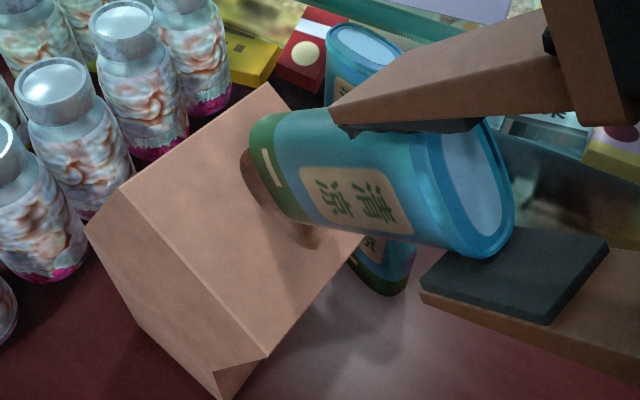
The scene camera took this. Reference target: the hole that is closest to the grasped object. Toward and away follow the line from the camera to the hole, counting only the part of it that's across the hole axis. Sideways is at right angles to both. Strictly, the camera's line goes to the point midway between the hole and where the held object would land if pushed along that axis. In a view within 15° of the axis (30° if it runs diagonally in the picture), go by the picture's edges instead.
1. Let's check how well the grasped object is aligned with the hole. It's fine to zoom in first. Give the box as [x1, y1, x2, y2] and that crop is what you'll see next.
[170, 0, 560, 390]
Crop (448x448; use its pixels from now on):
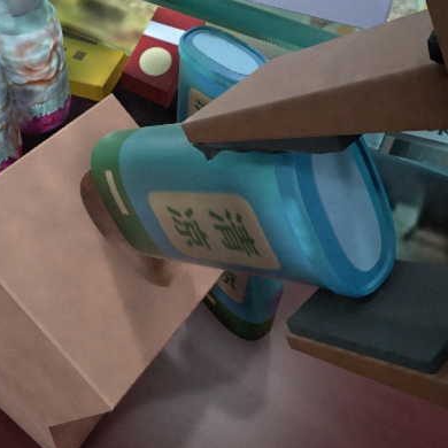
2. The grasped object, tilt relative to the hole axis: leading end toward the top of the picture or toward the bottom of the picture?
Up
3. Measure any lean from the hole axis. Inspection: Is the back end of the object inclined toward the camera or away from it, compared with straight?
The back end is inclined 13° toward the camera.
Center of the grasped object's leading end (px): [136, 194]
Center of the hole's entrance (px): [137, 224]
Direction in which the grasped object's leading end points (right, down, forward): [-0.57, -0.07, 0.82]
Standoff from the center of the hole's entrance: 7.5 mm
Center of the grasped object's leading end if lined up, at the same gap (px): [150, 215]
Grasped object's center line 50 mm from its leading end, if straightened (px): [250, 113]
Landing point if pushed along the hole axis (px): [123, 204]
